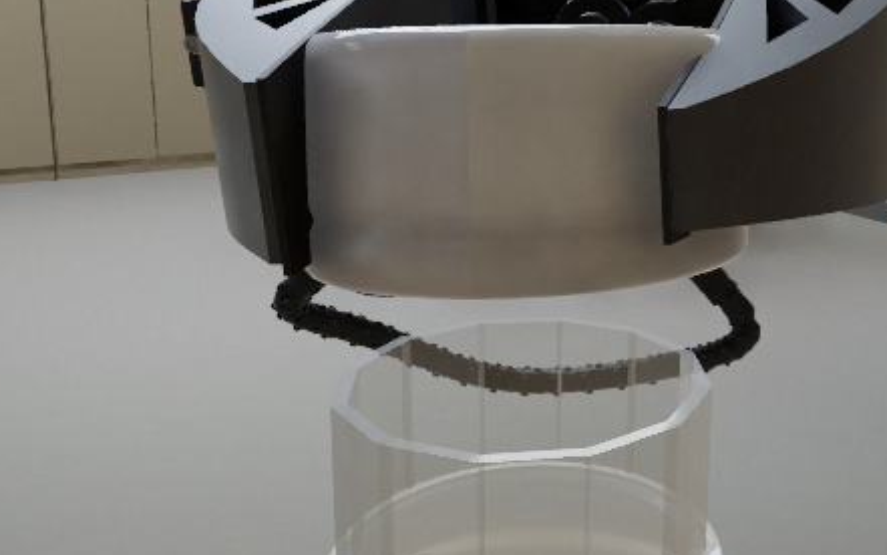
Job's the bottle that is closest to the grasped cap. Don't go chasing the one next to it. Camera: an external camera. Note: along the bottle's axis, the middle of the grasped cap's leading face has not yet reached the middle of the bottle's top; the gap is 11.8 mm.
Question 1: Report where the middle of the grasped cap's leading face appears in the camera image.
(532, 251)
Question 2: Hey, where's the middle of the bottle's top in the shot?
(527, 376)
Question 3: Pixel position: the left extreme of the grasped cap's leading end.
(305, 261)
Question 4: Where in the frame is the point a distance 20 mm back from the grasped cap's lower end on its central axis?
(524, 39)
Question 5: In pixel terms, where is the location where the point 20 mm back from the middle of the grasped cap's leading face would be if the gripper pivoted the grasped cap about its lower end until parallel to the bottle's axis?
(533, 40)
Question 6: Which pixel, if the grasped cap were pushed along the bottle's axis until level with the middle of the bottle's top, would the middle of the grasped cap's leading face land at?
(531, 368)
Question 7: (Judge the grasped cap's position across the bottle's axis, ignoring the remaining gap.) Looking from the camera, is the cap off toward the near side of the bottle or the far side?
Far side
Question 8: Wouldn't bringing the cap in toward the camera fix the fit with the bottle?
Yes
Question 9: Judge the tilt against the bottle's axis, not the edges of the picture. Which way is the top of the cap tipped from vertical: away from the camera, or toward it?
away
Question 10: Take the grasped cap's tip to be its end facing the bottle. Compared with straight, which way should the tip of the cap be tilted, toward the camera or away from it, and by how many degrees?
Away from the camera, 5°
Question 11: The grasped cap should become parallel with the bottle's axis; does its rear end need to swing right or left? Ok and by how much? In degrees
right, 2°
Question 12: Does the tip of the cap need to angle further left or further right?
Further left
